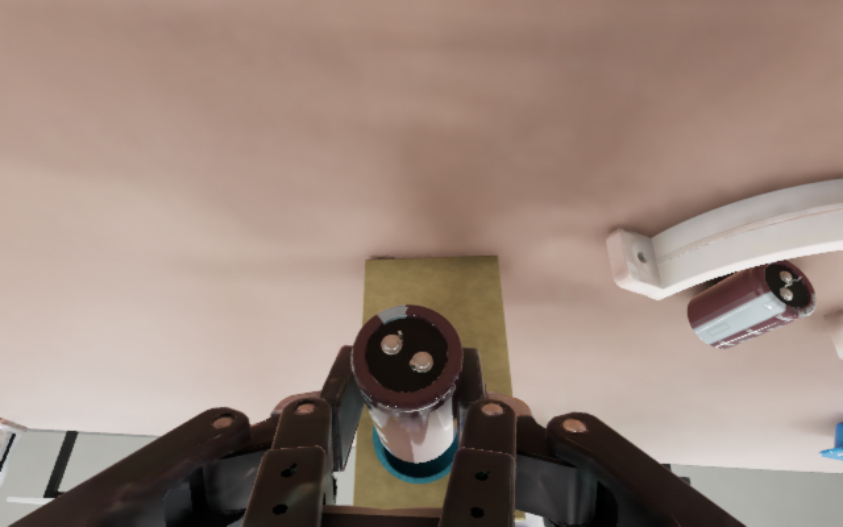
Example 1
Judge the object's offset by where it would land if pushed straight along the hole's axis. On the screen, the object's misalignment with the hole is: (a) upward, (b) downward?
(a) upward
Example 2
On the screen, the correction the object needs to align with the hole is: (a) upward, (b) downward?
(b) downward
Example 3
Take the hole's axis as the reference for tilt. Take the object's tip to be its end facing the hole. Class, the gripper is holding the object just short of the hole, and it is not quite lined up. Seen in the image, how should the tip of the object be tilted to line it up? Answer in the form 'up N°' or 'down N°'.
up 6°
